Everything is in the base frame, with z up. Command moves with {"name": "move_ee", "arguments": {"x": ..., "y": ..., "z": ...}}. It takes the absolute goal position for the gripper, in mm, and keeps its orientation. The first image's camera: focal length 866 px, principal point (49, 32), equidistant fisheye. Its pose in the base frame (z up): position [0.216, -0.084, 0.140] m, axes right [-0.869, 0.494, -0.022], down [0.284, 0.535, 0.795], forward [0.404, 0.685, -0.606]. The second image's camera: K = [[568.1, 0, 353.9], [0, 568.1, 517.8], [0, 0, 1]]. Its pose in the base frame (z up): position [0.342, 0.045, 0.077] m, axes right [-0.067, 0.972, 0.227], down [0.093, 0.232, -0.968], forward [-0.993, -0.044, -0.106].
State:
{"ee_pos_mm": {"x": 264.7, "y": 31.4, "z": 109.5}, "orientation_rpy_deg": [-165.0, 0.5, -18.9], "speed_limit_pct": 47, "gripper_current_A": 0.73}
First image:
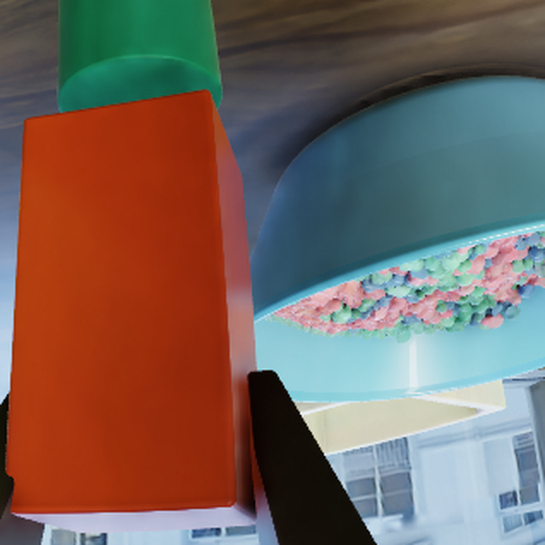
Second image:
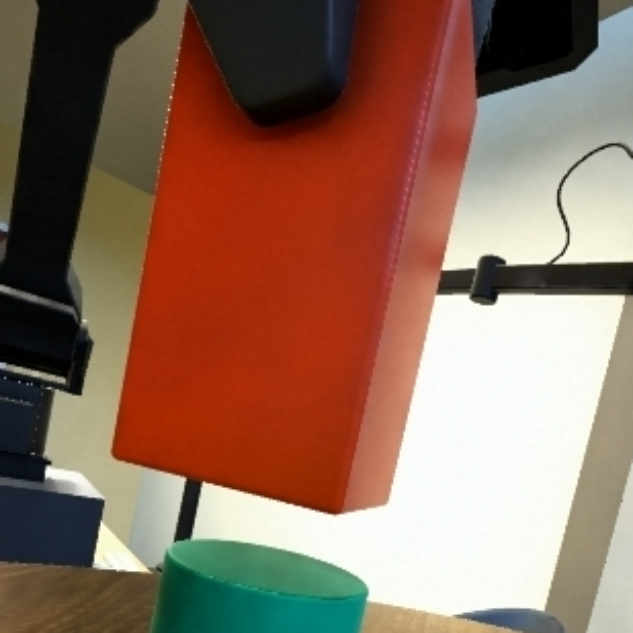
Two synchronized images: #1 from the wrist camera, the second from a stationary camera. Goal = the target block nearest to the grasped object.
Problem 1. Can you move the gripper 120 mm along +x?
{"name": "move_ee", "arguments": {"x": 384.7, "y": 31.4, "z": 109.5}}
